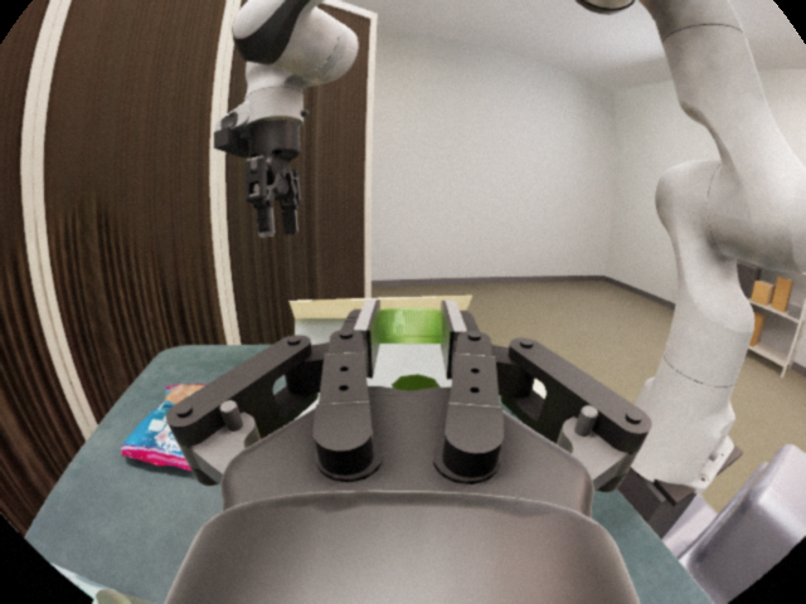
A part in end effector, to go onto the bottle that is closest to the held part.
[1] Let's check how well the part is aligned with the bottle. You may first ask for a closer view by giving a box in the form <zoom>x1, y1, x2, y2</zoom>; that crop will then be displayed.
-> <zoom>340, 280, 510, 450</zoom>
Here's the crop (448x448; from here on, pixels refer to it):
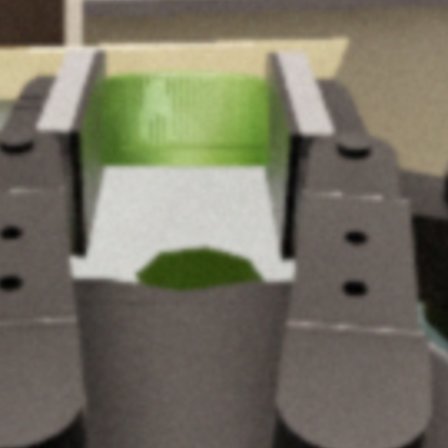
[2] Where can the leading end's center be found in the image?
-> [185, 166]
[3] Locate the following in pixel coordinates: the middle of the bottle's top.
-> [201, 279]
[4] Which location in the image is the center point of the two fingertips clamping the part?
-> [185, 114]
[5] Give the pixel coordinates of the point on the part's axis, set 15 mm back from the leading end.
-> [185, 82]
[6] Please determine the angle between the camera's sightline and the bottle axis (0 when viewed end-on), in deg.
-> 57°
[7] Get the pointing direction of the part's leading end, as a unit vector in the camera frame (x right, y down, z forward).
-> [-0.01, 0.99, -0.11]
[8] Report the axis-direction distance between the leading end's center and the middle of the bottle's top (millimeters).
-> 24 mm
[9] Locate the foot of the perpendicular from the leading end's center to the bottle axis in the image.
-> [206, 167]
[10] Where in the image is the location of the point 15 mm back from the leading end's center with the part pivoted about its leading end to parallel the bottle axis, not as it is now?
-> [187, 87]
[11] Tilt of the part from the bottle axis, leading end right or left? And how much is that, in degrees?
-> right, 2°
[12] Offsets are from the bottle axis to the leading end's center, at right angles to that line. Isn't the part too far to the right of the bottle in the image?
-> No
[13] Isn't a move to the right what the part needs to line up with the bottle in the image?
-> Yes
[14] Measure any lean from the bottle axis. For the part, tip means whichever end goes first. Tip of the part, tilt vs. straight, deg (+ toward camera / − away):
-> 25°
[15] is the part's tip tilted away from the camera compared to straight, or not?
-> no
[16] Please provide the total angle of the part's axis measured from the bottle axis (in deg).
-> 25°
